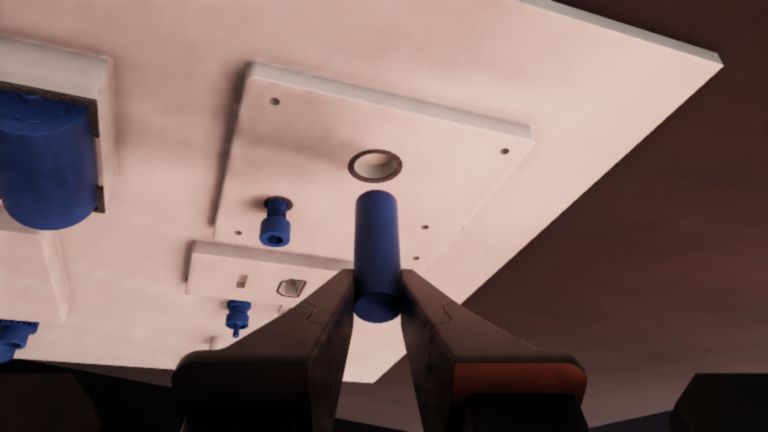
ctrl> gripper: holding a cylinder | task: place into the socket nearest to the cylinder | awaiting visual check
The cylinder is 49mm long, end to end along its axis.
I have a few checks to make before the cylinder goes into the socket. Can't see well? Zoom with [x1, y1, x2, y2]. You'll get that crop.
[230, 70, 560, 400]
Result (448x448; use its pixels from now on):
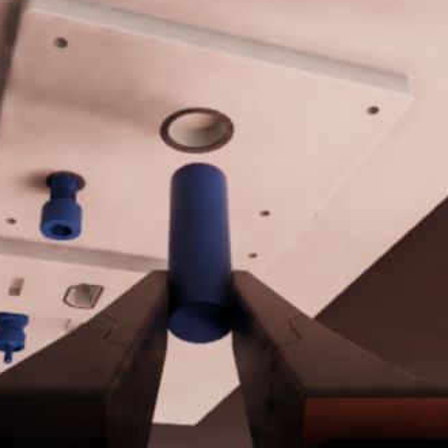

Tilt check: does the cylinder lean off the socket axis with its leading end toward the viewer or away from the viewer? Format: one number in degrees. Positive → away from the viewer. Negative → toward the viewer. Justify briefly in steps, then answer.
If it were straight, the cylinder would be seen about 56° from end-on
It's seen about 42° from end-on
Its tail end leans 56 - 42 = 14° toward the viewer, so its leading end points away from the viewer
Final answer: 14

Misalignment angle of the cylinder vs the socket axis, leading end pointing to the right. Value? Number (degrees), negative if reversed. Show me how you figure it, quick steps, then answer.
Leading end at (198, 182)
30 mm back along its center line: (199, 263)
If it were straight, that would be at (202, 278)
The difference has a component of 2.5 px to the left
At about 3.92 px/mm, that's 2.5 / 3.92 = 0.6 mm
Its tail end leans asin(0.6 / 30) = 1° that way, so its leading end points to the right
Final answer: 1

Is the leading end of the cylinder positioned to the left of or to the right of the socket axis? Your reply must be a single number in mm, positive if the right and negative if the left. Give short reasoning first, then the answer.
Leading end at (198, 182), socket at (197, 131)
Gap along the axis ≈ 19.9 mm
Pushed straight in, it lands at (196, 126)
Its miss has a component of 0.4 px to the left
Scale that way ≈ 3.39 px/mm
Offset = 0.4 / 3.39 = 0.1 mm
Final answer: -0.1
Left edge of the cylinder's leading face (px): (170, 183)
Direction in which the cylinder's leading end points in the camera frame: [-0.01, -0.69, 0.72]
